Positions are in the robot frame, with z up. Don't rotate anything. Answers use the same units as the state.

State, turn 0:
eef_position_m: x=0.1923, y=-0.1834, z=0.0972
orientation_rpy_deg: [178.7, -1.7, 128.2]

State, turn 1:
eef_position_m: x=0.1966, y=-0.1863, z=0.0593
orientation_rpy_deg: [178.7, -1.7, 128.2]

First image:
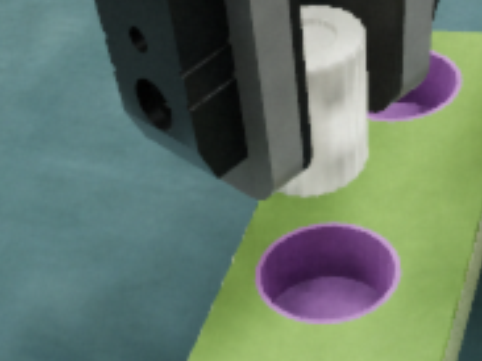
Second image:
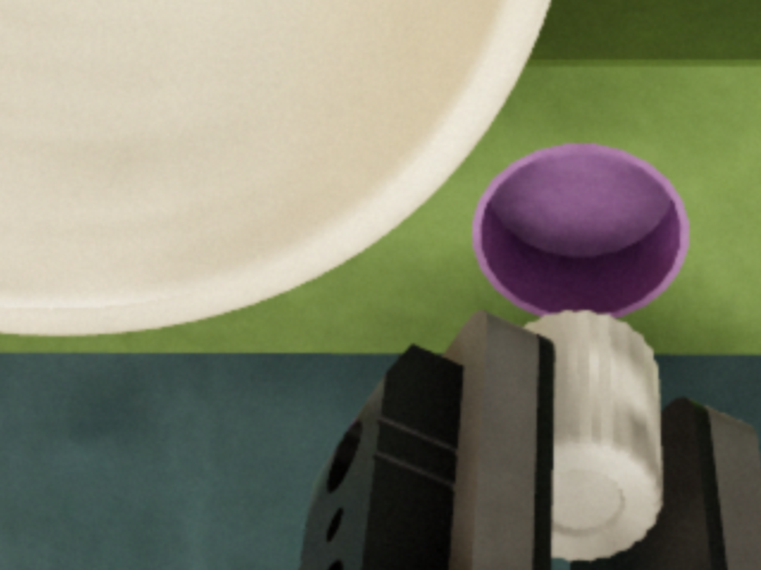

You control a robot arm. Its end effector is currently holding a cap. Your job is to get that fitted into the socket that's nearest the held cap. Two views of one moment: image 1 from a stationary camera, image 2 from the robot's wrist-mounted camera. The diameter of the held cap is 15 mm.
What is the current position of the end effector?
x=0.1966, y=-0.1863, z=0.0593

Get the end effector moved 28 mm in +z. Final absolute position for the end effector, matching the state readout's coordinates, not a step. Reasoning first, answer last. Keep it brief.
Now at x=0.1966, y=-0.1863, z=0.0593
Move by x=0.0000, y=0.0000, z=0.0280
x: 0.1966 + 0.0000 = 0.1966
y: -0.1863 + 0.0000 = -0.1863
z: 0.0593 + 0.0280 = 0.0873
Final answer: x=0.1966, y=-0.1863, z=0.0873
